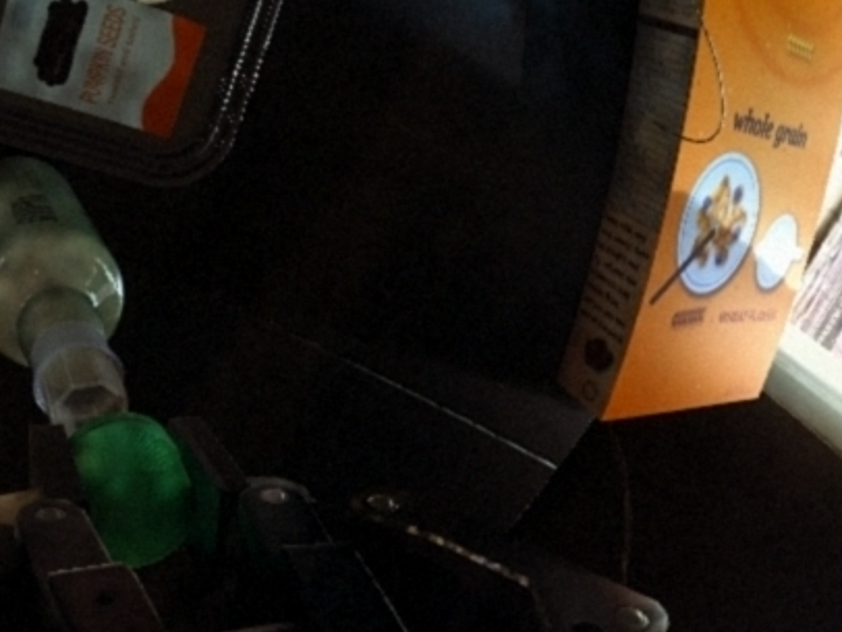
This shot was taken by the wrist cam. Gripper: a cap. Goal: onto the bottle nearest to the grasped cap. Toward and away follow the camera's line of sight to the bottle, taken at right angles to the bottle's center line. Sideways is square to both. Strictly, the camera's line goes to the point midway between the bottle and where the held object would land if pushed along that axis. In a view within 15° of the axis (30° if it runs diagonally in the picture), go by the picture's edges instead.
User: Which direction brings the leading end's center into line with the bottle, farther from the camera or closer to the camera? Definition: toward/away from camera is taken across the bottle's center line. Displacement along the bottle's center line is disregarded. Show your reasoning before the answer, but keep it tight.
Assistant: Leading end at (116, 461), bottle at (90, 415)
Gap along the axis ≈ 27.3 mm
Pushed straight on, it lands at (92, 394)
Its miss has a component of 19.6 px closer to the camera
Scale that way ≈ 3.34 px/mm
Offset = 19.6 / 3.34 = 5.9 mm
So: farther
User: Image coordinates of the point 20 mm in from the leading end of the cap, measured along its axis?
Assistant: (135, 519)
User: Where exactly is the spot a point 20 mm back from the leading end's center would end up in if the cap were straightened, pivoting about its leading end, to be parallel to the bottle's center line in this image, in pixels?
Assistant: (137, 523)
